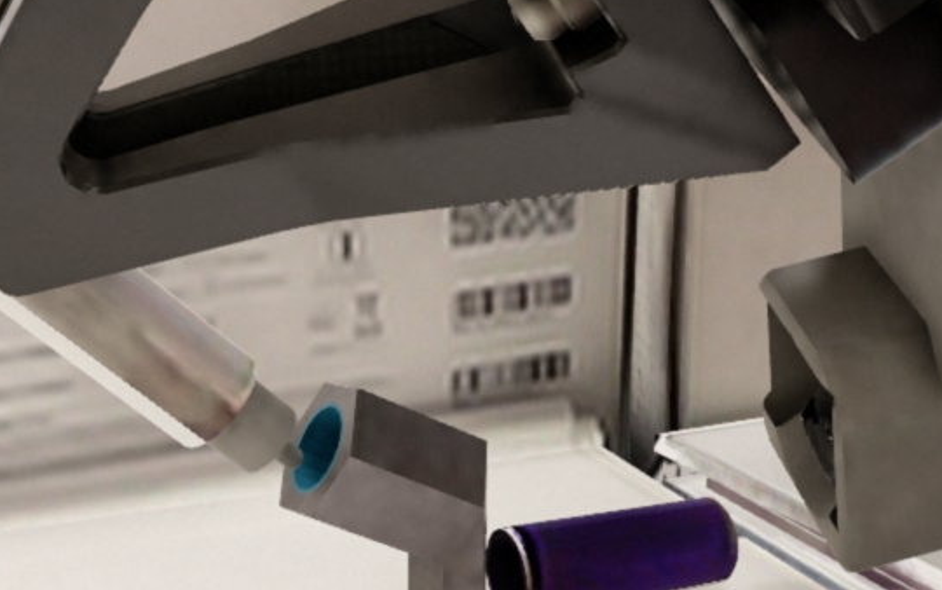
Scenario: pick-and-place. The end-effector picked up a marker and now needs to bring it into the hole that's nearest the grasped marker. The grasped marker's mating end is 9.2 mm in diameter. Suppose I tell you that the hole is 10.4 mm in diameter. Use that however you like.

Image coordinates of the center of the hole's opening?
[317, 448]
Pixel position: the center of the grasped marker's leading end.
[300, 464]
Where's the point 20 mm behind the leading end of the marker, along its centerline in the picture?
[175, 368]
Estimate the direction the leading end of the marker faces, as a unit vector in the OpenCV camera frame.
[0.65, 0.56, 0.51]
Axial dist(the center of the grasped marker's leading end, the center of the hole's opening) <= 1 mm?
Yes
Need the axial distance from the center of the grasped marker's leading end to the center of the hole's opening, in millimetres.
0.6
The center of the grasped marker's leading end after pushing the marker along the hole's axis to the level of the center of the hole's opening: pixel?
[304, 465]
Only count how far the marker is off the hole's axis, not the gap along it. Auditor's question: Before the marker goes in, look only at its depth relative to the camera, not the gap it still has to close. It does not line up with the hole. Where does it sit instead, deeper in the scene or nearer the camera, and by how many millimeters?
Deeper in the scene, 1.7 mm
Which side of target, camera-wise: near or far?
Far.
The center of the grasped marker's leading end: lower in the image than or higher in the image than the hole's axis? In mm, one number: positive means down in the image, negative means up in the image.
2.5
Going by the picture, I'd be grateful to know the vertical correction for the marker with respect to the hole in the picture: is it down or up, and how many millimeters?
Up, 2.5 mm
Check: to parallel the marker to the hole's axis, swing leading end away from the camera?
No
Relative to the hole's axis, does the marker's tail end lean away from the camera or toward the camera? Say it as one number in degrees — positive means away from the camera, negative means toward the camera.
-3
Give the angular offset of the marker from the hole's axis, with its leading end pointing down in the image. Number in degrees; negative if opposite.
15
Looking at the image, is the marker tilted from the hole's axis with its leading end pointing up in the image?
No
